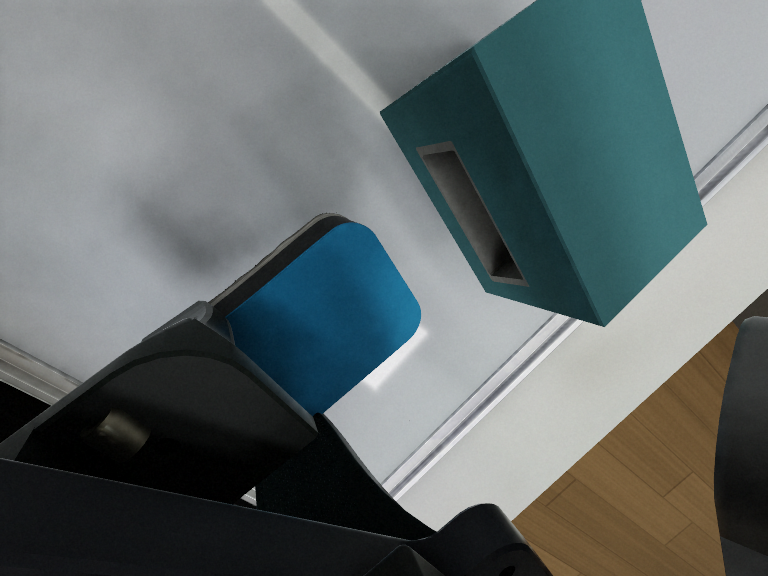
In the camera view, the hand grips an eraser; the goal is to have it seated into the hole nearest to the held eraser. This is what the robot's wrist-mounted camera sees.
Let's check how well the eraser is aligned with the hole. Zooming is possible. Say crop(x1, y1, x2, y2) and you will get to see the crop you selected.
crop(190, 30, 580, 420)
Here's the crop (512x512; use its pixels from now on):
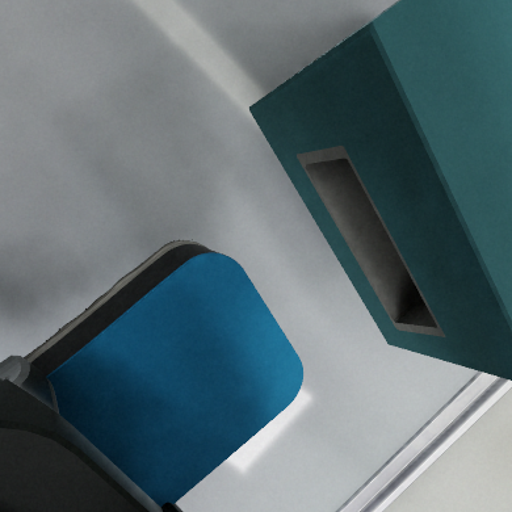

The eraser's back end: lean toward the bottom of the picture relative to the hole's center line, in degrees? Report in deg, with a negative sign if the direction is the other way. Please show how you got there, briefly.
Leading end at (260, 305)
50 mm back along its center line: (105, 433)
If it were straight, that would be at (103, 433)
The difference has a component of 0.8 px toward the bottom of the picture
At about 4.14 px/mm, that's 0.8 / 4.14 = 0.2 mm
Its back end leans asin(0.2 / 50) = 0° that way
Answer: 0

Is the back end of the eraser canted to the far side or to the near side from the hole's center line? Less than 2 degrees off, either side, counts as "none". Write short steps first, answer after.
If it were straight, the eraser would be seen about 76° from end-on
It's seen about 77° from end-on
Its back end leans 77 - 76 = 1° to the far side, so its leading end points to the near side
Answer: none

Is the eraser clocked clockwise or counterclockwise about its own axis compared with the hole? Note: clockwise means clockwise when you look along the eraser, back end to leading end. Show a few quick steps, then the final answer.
Across its leading end, its midline runs from (223, 249) to (291, 354)
Matched to the hole, that would run from (219, 248) to (296, 357)
So it's rolled about 10° clockwise
Answer: Clockwise

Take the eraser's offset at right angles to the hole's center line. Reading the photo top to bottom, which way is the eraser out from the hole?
Toward the top

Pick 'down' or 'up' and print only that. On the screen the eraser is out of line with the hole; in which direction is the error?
up

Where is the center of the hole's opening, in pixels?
(372, 249)

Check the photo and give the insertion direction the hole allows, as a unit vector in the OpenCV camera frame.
[0.76, -0.63, 0.19]

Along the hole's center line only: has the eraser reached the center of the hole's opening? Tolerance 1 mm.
No

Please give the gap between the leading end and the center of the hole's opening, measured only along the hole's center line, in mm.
33.5 mm

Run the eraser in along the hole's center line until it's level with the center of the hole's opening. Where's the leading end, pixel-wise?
(353, 229)
